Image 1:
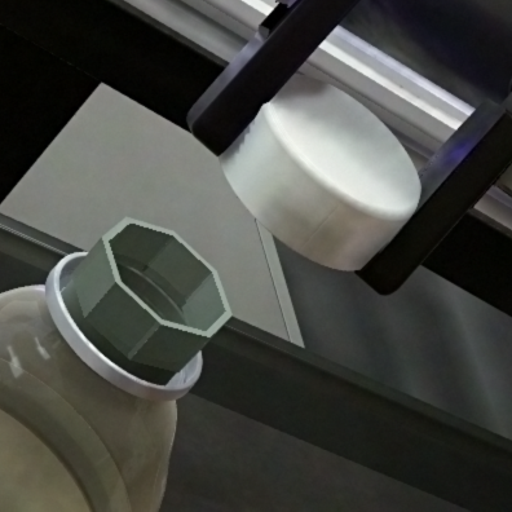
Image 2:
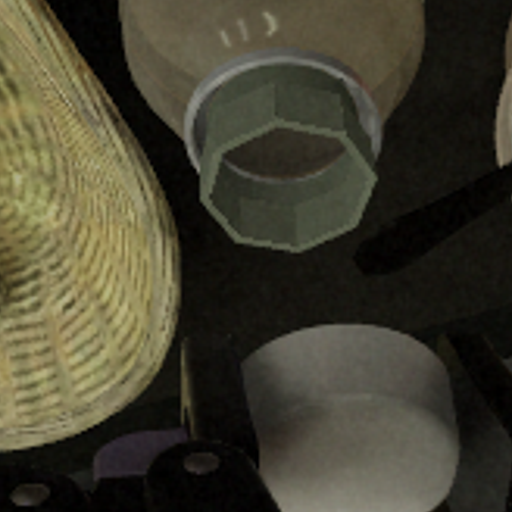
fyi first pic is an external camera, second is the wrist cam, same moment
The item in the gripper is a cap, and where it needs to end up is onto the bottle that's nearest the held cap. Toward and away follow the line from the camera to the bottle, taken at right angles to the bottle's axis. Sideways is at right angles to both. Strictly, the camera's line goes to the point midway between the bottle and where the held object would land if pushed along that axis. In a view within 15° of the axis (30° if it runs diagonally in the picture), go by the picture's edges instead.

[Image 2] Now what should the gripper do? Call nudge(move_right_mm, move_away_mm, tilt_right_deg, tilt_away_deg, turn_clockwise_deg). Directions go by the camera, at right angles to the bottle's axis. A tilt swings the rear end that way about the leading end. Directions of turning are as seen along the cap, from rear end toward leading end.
nudge(-3.8, -11.6, 1, 1, 0)
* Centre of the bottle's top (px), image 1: (168, 276)
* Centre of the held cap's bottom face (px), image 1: (297, 196)
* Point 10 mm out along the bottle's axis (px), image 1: (200, 240)
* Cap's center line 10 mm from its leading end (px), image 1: (332, 157)
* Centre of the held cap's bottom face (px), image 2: (337, 402)
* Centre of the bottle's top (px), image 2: (289, 190)
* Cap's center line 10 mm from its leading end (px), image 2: (342, 456)
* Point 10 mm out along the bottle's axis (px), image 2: (293, 232)
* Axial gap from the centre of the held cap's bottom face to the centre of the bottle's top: 35 mm
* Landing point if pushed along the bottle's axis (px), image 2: (318, 239)
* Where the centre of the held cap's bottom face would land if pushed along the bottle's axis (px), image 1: (179, 324)
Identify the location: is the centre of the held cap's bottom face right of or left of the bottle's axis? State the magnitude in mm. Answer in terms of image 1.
7 mm right
